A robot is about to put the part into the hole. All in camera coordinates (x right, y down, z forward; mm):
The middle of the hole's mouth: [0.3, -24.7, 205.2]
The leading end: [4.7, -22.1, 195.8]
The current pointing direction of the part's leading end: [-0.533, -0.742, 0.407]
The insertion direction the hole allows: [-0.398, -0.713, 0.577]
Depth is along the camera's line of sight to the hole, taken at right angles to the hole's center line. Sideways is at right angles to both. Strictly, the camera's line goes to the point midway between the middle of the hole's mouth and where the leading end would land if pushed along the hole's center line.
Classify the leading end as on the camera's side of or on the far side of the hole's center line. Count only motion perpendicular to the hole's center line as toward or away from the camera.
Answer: camera's side
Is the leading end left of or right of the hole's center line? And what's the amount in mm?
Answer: right, 3 mm
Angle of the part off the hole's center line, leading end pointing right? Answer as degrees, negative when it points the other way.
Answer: -5
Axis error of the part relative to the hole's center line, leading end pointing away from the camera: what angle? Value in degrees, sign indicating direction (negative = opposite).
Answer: -12
